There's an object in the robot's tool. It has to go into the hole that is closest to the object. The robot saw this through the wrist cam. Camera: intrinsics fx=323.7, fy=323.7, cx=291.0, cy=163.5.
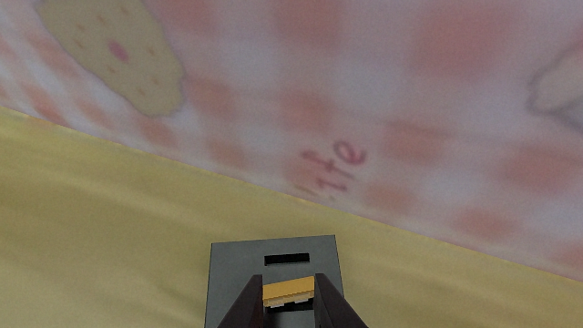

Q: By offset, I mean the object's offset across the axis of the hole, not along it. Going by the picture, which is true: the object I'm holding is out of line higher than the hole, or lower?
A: lower

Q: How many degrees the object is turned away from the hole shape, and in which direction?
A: 6.8° counterclockwise

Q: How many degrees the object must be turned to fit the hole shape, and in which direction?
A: 6.8° clockwise

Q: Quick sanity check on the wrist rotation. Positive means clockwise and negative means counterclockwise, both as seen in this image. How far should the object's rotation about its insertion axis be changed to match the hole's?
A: 6.8°

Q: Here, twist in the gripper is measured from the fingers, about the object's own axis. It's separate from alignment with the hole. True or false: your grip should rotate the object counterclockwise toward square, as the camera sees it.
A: False

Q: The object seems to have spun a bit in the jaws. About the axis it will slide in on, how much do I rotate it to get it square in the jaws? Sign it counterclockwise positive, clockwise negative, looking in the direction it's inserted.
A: -8.7°

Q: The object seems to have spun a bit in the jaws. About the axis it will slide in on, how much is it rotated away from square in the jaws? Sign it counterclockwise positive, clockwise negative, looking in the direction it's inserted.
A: 8.7°

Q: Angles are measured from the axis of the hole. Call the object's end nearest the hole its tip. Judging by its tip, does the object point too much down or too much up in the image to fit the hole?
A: down

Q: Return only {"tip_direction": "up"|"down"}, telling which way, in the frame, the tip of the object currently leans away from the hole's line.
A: {"tip_direction": "down"}

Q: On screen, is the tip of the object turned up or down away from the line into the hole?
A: down
